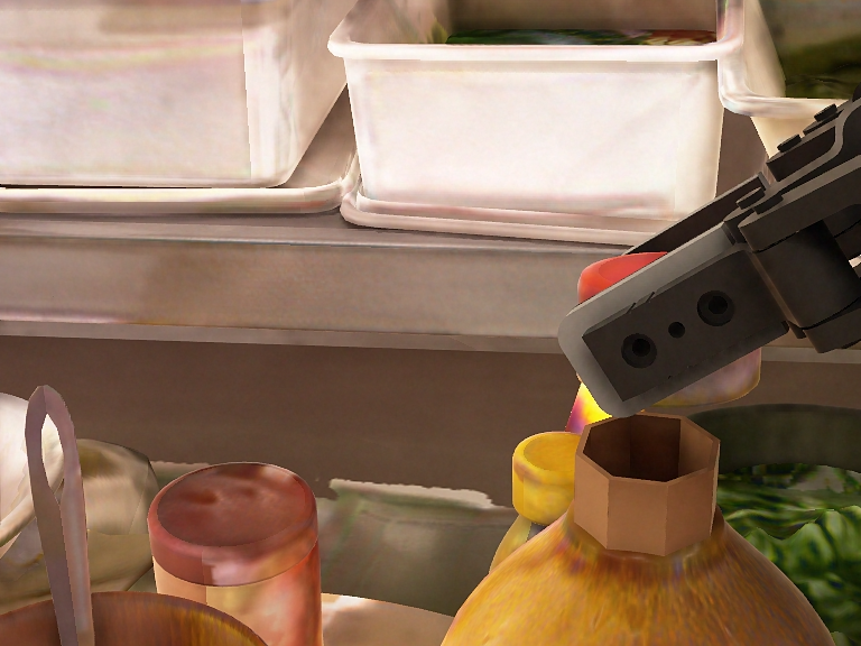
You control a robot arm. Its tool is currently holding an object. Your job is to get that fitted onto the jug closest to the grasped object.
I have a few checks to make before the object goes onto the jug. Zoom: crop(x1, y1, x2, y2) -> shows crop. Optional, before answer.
crop(510, 280, 810, 580)
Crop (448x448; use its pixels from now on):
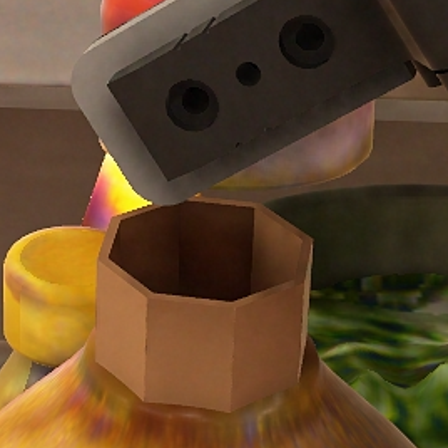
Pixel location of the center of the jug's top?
(206, 248)
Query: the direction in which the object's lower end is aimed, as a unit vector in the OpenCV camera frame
[0.02, 0.96, 0.29]
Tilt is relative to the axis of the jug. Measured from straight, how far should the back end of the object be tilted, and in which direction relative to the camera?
10°, toward the camera
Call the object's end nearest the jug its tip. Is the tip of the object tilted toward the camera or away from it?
toward
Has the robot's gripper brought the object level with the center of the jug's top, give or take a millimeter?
no
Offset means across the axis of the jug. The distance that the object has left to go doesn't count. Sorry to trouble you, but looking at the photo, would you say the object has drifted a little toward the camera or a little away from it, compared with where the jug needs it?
toward
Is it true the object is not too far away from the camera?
Yes
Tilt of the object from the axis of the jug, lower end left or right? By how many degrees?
1° right
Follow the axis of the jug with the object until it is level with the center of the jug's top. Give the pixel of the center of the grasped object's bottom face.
(229, 265)
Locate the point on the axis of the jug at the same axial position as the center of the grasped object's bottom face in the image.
(210, 130)
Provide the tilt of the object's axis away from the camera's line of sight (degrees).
71
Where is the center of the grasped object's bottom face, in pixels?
(234, 147)
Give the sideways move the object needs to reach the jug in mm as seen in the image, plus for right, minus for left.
-3.2 mm
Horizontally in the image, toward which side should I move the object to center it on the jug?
The left.
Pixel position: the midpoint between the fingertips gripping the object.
(189, 64)
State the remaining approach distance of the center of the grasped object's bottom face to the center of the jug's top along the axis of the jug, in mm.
18.3 mm
